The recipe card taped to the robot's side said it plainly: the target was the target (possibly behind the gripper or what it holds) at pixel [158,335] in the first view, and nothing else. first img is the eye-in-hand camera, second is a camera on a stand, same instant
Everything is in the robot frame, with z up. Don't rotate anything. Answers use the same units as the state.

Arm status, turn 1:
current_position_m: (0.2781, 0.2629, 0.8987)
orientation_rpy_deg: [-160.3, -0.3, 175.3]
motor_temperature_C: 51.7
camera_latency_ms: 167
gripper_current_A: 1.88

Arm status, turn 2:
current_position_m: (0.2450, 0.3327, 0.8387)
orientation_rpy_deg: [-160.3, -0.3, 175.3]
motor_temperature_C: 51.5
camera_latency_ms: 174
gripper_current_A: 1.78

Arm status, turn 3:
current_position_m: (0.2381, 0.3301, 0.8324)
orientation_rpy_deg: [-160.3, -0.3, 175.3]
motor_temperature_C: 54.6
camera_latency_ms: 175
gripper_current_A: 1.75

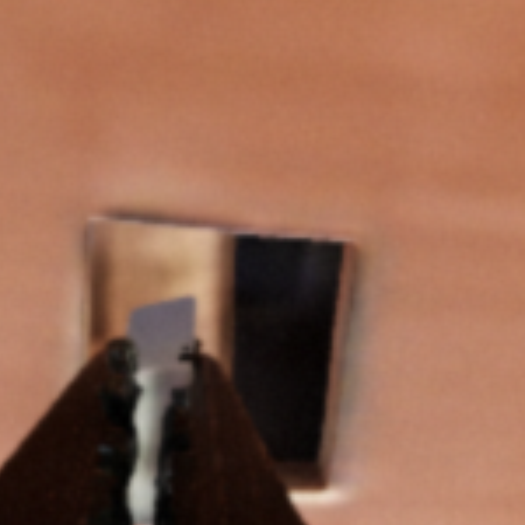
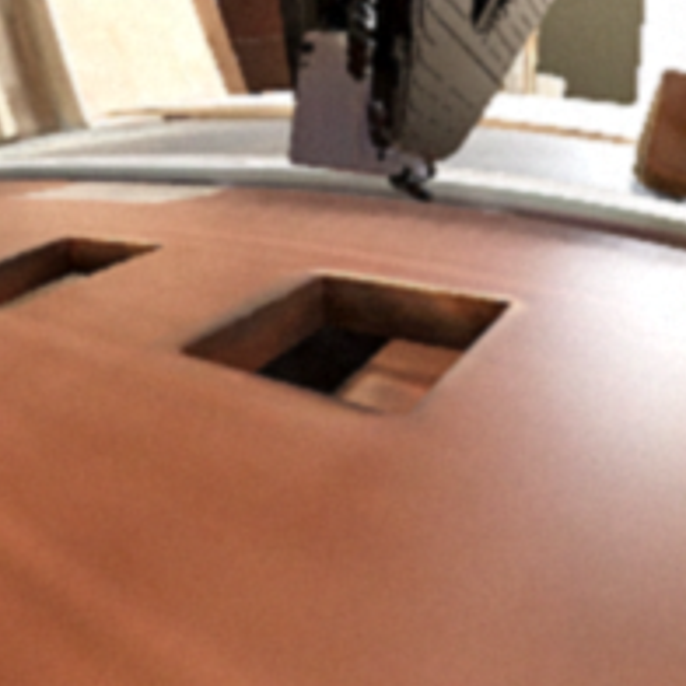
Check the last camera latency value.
175 ms

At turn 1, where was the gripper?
(0.2781, 0.2629, 0.8987)

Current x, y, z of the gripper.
(0.2381, 0.3301, 0.8324)
